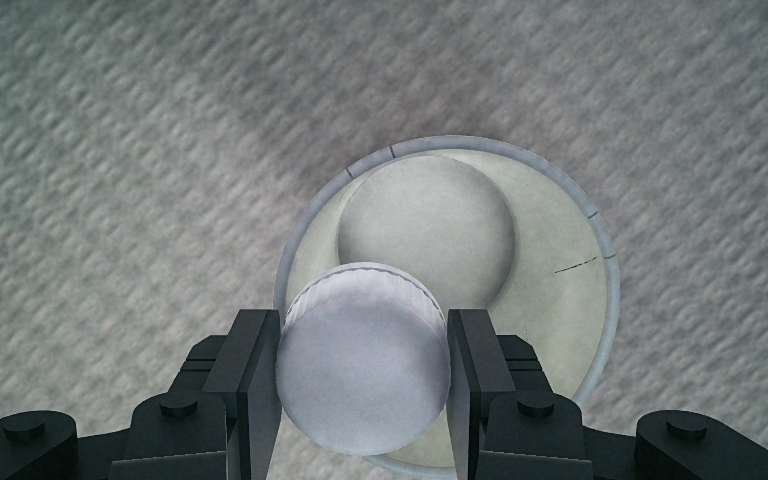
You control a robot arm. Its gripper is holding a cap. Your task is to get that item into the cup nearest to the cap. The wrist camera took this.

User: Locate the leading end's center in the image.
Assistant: (365, 340)

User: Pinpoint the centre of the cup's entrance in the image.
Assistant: (450, 315)

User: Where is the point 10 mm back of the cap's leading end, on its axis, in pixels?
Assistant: (363, 360)

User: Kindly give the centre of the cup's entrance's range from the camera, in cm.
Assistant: 18.1 cm

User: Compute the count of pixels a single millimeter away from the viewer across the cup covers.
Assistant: 4.7

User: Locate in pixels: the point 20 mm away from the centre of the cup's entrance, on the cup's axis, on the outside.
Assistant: (460, 345)

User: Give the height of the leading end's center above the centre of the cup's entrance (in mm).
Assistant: 11

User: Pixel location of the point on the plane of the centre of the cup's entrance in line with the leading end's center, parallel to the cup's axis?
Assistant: (365, 324)

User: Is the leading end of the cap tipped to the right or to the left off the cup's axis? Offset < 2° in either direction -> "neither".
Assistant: neither

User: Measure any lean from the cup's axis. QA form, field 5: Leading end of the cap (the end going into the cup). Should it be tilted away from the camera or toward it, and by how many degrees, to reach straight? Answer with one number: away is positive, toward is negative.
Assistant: 5°

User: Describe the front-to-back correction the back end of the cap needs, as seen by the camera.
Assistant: Leaning toward the camera
